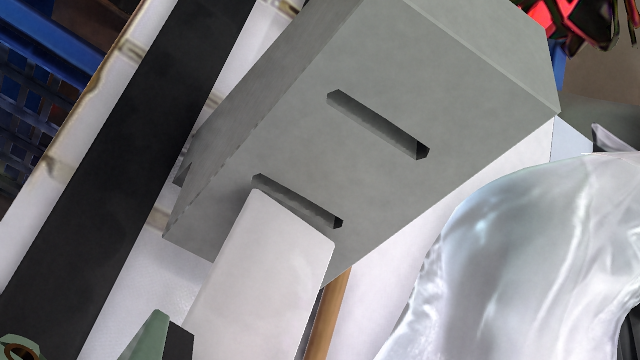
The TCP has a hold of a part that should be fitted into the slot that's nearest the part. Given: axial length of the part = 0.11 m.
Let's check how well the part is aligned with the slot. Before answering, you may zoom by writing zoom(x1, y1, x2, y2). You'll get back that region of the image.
zoom(130, 50, 440, 360)
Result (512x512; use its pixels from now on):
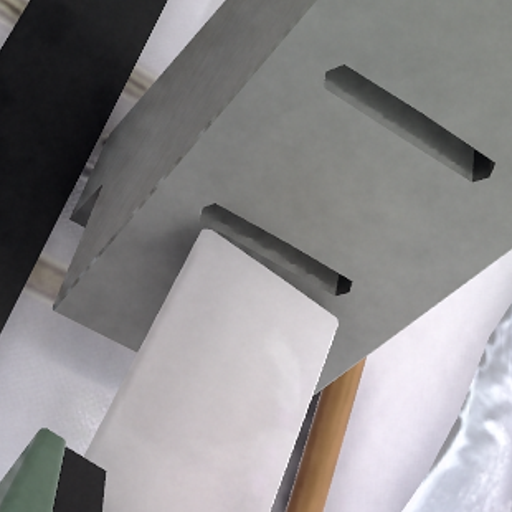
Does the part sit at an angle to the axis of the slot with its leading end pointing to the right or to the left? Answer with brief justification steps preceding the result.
Leading end at (271, 277)
50 mm back along its center line: (182, 482)
If it were straight, that would be at (223, 490)
The difference has a component of 42.1 px to the left
At about 5.66 px/mm, that's 42.1 / 5.66 = 7.4 mm
Its back end leans asin(7.4 / 50) = 9° that way, so its leading end points to the right
=> right
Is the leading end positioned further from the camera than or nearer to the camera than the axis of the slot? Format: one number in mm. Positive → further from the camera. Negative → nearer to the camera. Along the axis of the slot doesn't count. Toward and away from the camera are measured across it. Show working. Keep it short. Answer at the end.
Leading end at (271, 277), slot at (277, 251)
Gap along the axis ≈ 5.2 mm
Pushed straight in, it lands at (276, 259)
Its miss has a component of 8.3 px further from the camera
Scale that way ≈ 3.1 px/mm
Offset = 8.3 / 3.1 = 2.7 mm
=> 2.7
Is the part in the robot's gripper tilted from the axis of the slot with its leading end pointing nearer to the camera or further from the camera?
nearer
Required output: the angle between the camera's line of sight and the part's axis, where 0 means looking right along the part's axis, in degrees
52°
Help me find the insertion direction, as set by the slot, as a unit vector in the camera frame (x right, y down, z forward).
[0.14, -0.71, 0.69]
